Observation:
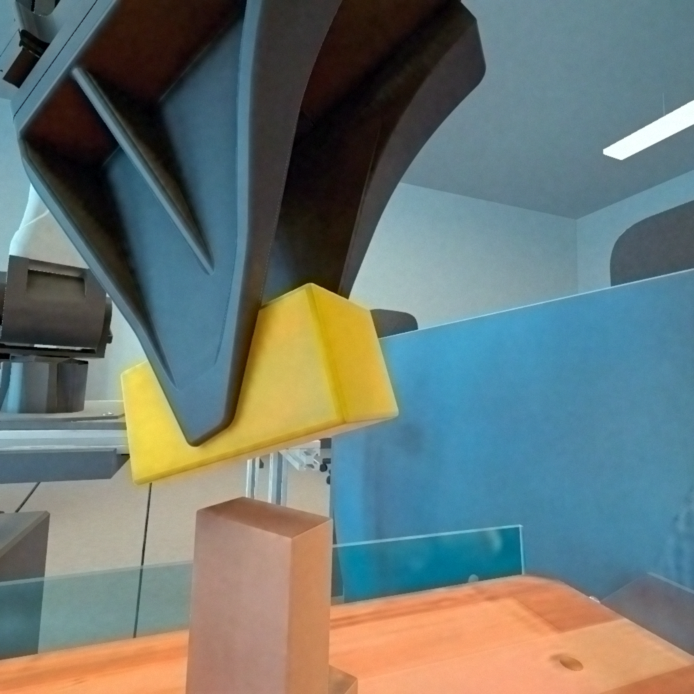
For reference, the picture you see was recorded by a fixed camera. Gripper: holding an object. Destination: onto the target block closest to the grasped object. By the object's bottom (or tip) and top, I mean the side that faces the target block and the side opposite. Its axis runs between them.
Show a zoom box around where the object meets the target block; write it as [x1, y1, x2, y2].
[30, 260, 460, 690]
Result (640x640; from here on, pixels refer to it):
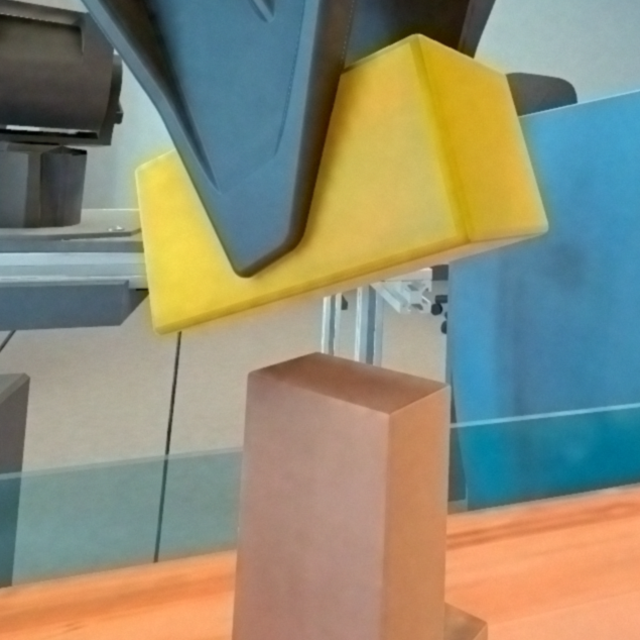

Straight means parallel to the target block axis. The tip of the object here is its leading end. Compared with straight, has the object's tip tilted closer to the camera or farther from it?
Closer to the camera.

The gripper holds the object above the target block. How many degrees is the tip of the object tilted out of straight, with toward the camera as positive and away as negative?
+12°

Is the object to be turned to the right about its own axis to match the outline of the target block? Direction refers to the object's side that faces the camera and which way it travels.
No

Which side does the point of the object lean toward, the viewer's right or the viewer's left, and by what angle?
The viewer's right, 14°

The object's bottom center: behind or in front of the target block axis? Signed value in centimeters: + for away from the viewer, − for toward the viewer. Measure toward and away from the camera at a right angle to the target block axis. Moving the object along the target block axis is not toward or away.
-0.03

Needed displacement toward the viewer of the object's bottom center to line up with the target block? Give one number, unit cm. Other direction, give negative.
-0.03

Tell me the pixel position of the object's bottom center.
(353, 284)

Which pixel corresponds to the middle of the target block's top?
(350, 376)

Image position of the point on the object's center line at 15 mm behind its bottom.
(335, 194)

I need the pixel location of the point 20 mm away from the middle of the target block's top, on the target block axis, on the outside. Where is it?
(355, 248)

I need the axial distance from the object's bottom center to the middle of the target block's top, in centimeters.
1.43

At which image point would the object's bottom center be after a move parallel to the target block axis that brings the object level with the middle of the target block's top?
(349, 377)

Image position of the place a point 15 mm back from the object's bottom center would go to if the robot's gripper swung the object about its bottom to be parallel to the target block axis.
(357, 190)
